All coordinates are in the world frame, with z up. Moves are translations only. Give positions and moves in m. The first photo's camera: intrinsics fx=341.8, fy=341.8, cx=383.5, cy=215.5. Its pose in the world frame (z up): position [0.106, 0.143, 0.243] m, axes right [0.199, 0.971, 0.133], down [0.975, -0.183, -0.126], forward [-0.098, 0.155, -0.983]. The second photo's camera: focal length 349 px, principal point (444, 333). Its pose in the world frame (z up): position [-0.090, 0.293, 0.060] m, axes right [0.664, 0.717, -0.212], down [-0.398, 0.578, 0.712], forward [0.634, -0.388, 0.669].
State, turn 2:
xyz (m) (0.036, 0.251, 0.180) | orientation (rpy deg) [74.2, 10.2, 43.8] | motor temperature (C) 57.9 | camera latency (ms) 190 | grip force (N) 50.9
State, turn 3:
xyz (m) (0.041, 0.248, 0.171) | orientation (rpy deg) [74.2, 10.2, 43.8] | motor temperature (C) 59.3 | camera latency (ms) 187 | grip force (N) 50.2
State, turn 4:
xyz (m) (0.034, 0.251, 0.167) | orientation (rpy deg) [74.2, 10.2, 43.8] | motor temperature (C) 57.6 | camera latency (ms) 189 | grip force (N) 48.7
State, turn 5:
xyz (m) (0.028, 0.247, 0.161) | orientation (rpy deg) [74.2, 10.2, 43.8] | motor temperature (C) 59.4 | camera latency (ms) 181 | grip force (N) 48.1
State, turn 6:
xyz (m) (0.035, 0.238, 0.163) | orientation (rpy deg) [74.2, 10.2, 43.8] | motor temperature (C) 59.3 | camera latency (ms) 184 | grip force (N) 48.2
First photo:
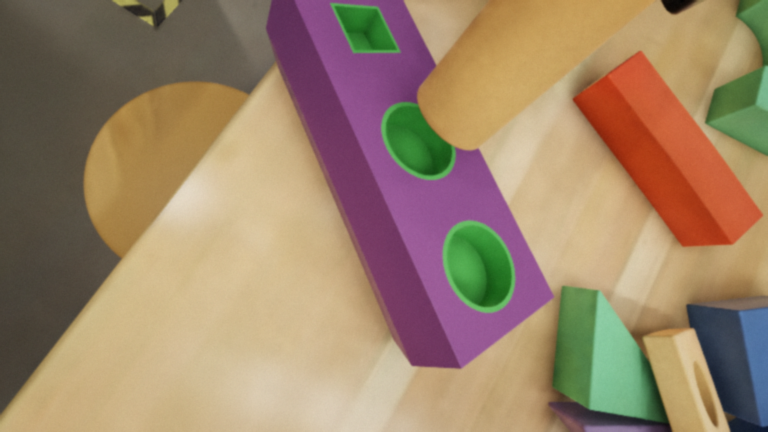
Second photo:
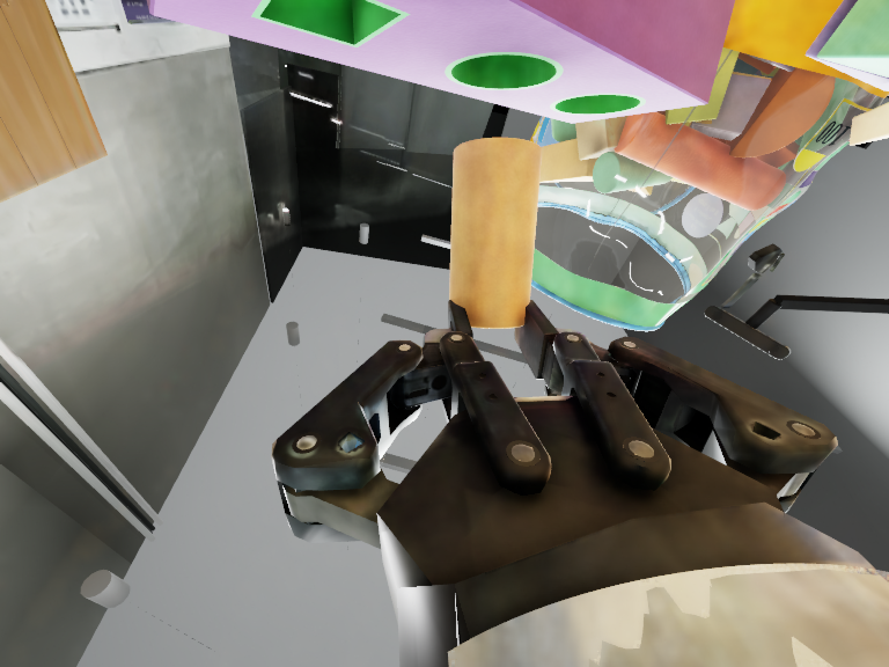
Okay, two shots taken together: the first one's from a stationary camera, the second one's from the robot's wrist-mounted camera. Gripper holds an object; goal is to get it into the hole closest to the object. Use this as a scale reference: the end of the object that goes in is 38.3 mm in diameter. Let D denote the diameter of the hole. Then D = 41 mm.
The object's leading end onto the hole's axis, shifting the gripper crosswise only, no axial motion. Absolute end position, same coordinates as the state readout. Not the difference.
(0.032, 0.240, 0.162)

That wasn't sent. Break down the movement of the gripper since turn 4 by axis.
(0.001, -0.013, -0.004)
